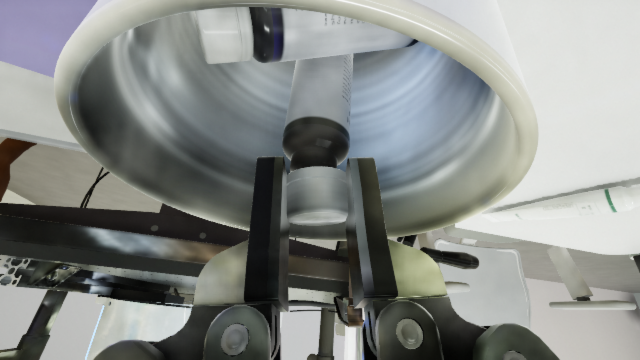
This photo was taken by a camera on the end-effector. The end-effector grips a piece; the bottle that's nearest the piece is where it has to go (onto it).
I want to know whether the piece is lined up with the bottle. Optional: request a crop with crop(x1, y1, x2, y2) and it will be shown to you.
crop(260, 120, 360, 220)
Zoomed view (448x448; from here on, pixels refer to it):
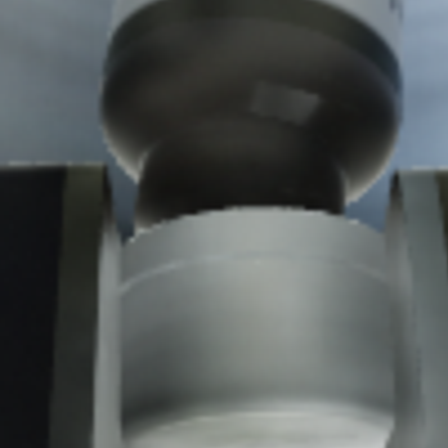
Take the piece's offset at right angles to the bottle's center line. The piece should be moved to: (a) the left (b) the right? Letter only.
a
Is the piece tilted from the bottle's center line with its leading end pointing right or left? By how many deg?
Left, 7 deg
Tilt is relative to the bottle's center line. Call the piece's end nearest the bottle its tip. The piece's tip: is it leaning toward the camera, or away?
toward
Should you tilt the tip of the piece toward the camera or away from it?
away
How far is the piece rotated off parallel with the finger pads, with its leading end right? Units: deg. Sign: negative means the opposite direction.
0
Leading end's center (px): (255, 265)
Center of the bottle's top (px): (237, 233)
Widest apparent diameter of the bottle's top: 210 px
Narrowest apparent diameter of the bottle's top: 99 px
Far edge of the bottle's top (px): (233, 279)
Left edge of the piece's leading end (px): (109, 266)
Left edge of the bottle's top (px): (131, 222)
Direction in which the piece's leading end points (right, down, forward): [-0.03, -0.93, 0.36]
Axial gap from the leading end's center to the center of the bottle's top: 3.5 mm
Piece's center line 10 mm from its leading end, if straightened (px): (243, 392)
